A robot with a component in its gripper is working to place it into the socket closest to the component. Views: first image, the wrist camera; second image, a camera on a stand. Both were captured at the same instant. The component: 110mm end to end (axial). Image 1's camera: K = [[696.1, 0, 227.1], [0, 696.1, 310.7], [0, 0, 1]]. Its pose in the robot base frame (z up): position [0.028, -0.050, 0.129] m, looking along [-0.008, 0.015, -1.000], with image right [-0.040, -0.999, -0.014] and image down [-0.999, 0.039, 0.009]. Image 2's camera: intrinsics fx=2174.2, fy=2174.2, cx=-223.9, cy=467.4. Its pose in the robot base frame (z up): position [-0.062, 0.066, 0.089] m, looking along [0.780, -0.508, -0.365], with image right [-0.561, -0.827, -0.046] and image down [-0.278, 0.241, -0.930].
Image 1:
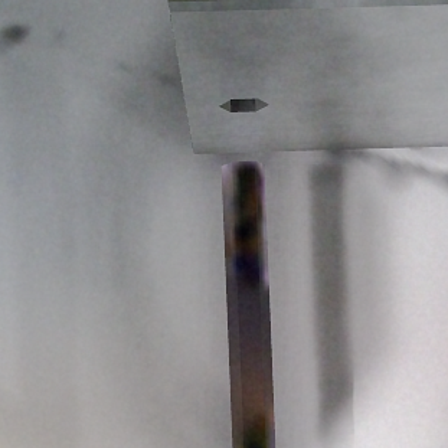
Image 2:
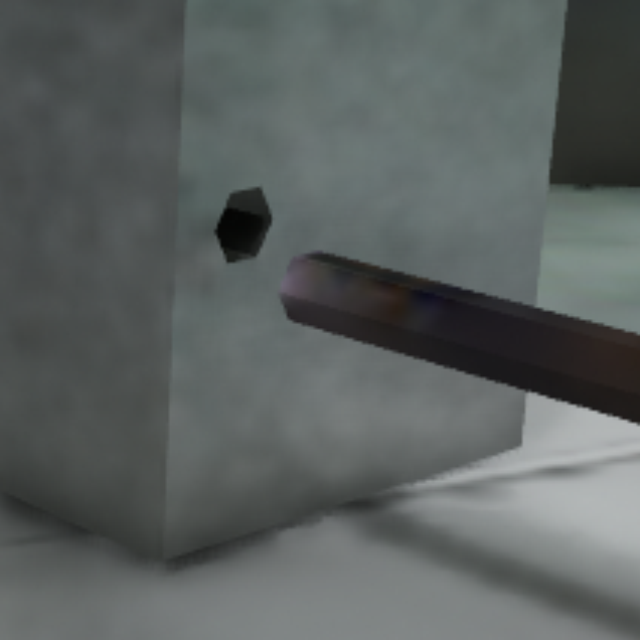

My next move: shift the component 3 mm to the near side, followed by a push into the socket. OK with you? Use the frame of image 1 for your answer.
Yes. It's already straight, so go ahead.
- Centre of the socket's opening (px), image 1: (244, 105)
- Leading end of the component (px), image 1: (242, 165)
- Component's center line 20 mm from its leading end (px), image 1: (248, 324)
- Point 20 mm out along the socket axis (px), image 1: (249, 271)
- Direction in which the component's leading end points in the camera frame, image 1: [-0.04, -1.00, 0.00]
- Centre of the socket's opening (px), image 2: (244, 225)
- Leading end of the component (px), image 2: (302, 285)
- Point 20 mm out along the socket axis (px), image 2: (454, 281)
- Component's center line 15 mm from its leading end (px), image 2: (466, 331)
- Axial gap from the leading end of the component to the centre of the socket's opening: 6 mm
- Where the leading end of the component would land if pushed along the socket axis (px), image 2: (239, 267)
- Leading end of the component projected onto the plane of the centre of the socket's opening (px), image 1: (241, 113)

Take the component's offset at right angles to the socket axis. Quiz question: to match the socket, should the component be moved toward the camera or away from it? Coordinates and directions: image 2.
Toward it

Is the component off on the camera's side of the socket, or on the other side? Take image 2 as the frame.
the other side
